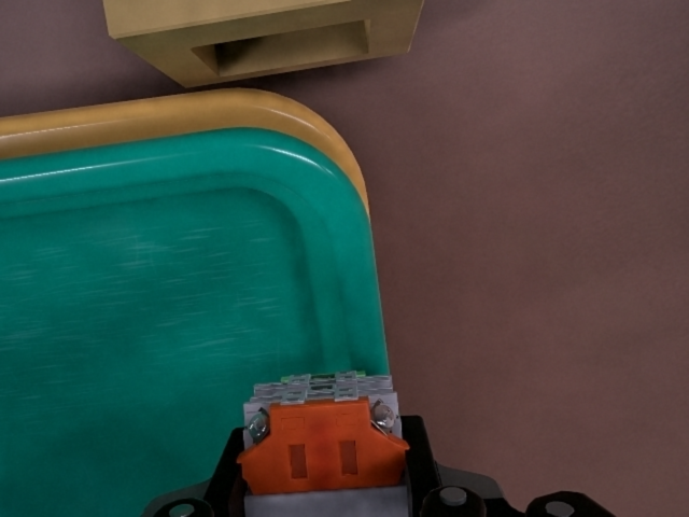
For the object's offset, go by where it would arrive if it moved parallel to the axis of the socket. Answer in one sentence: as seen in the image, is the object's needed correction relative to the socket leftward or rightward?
Its needed correction is rightward.

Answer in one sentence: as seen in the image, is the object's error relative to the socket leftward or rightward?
Its error is leftward.

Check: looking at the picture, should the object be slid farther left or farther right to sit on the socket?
Farther right

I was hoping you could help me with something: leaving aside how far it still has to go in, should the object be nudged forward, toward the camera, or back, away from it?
back

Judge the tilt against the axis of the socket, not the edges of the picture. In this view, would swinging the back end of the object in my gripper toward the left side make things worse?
Yes

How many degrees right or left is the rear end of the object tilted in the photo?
4° left.

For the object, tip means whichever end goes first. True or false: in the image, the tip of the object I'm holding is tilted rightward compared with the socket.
True
